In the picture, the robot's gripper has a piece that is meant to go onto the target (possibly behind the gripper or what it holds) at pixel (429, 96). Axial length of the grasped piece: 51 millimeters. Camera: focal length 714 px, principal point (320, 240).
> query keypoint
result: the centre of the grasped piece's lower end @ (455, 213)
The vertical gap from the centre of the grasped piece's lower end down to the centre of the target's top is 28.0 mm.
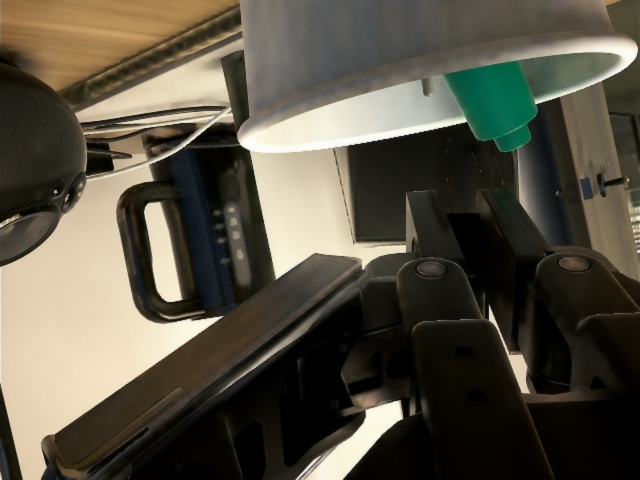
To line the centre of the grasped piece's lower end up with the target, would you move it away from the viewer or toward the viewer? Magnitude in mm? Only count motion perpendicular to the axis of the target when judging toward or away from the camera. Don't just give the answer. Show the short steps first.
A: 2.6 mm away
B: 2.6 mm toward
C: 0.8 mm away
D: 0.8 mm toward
Leading end at (455, 213), target at (429, 96)
Gap along the axis ≈ 28.0 mm
Pushed straight on, it lands at (430, 94)
Its miss has a component of 1.6 px toward the viewer
Scale that way ≈ 0.61 px/mm
Offset = 1.6 / 0.61 = 2.6 mm
So: A

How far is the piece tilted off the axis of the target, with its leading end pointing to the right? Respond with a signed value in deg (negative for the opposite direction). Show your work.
Leading end at (455, 213)
10 mm back along its center line: (457, 256)
If it were straight, that would be at (464, 255)
The difference has a component of 7.6 px to the left
At about 4.39 px/mm, that's 7.6 / 4.39 = 1.7 mm
Its back end leans asin(1.7 / 10) = 10° that way, so its leading end points to the right
So: 10
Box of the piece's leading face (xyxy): [429, 212, 482, 214]
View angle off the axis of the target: 82°
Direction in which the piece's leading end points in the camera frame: [-0.04, -1.00, -0.05]
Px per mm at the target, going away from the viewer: 0.6
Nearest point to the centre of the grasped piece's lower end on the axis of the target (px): (454, 213)
